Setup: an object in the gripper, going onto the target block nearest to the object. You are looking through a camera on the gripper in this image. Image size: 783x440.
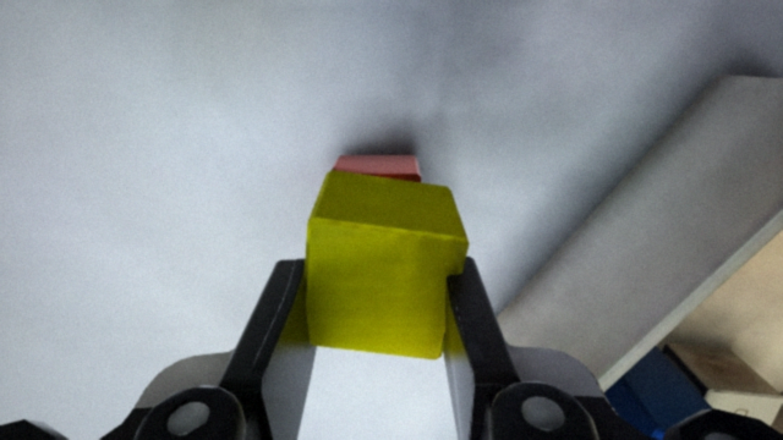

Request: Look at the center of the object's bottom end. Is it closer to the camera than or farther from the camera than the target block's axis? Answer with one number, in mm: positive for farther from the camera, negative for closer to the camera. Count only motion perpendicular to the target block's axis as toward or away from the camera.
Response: -7.5

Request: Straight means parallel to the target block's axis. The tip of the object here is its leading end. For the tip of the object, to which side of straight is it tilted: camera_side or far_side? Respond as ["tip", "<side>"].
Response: ["tip", "camera_side"]

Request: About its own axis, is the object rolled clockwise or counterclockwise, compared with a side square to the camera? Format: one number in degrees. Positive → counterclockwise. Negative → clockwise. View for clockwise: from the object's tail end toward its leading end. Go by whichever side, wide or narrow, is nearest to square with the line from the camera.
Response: -5.9

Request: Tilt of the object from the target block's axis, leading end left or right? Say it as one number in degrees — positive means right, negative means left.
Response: -0.7

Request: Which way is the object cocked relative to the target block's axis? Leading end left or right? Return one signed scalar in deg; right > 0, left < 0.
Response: -0.7

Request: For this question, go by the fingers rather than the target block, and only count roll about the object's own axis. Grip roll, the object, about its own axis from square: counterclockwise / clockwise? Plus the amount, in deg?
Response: 10.0 degrees clockwise

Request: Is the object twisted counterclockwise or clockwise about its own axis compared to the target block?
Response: Clockwise

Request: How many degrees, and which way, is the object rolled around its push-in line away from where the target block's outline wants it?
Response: 8.8° clockwise.
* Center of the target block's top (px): (374, 218)
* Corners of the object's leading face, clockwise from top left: (327, 168), (452, 186), (429, 288), (317, 274)
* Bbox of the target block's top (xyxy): [325, 174, 421, 260]
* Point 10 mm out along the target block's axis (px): (373, 230)
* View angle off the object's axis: 27.2 degrees
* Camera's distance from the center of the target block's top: 14.2 cm
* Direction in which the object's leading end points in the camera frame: [0.00, -0.43, 0.90]
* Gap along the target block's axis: 29.1 mm
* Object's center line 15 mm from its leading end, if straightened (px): (380, 258)
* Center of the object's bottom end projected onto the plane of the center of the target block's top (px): (384, 197)
